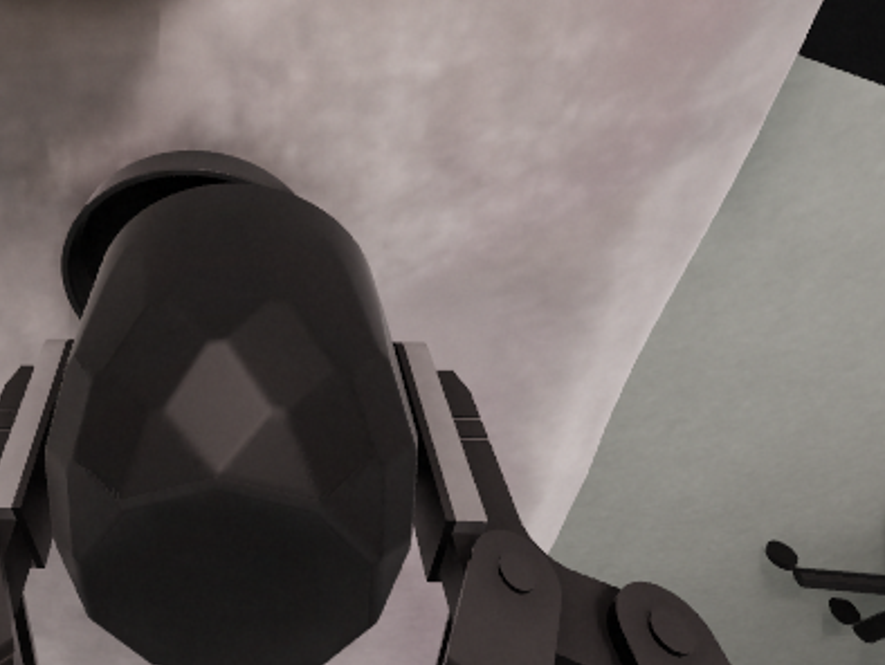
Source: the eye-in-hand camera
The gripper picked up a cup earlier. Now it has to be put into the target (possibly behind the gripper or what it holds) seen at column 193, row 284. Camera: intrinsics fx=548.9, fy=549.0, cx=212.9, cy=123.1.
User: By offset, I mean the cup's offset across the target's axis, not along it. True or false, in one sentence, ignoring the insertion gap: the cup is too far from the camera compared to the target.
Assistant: False, it is not too far from the camera.
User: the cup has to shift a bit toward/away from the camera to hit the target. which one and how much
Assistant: away, 10 mm
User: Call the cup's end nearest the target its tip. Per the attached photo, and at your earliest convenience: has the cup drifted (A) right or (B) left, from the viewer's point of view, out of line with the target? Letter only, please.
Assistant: A
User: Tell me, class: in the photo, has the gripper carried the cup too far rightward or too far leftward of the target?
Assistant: It has carried it too far rightward.
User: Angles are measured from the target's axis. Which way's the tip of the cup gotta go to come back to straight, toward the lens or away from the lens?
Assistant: Toward
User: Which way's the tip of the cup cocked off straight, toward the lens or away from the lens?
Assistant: Away
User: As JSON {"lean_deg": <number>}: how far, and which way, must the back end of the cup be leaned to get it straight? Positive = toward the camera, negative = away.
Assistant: {"lean_deg": -6}
